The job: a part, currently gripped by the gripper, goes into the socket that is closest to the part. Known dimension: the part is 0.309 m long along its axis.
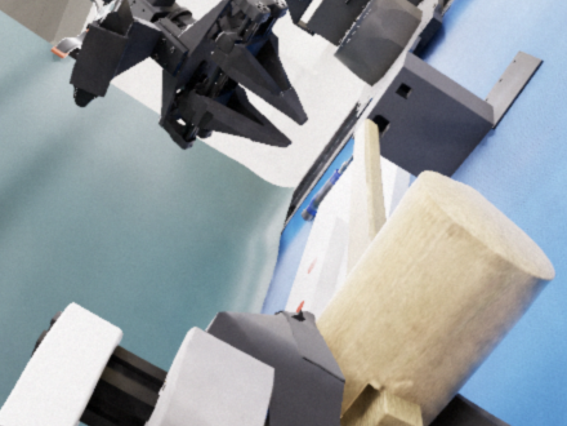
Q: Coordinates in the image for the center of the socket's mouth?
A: [378, 127]
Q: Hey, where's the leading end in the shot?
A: [366, 131]
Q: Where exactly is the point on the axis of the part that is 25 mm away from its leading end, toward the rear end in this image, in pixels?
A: [366, 141]
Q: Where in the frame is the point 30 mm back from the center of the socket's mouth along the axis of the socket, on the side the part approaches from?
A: [372, 146]
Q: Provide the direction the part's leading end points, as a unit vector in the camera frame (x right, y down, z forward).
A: [-0.10, -0.36, 0.93]
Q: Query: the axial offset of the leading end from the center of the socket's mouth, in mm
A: 26
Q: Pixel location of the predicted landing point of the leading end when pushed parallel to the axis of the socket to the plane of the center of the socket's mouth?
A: [371, 115]
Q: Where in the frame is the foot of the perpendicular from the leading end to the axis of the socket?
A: [373, 143]
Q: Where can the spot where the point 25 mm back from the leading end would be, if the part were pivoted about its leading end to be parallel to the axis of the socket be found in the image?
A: [361, 149]
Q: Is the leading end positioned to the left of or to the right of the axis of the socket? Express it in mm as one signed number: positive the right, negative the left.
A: -7
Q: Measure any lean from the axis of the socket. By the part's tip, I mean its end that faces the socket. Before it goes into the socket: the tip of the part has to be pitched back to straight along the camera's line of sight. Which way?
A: Toward the lens
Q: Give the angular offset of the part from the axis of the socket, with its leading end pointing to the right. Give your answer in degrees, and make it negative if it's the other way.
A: -5
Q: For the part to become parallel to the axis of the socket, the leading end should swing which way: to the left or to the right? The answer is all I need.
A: Right
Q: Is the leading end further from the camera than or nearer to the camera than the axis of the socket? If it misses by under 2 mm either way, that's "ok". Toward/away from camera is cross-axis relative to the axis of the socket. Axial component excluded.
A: Nearer
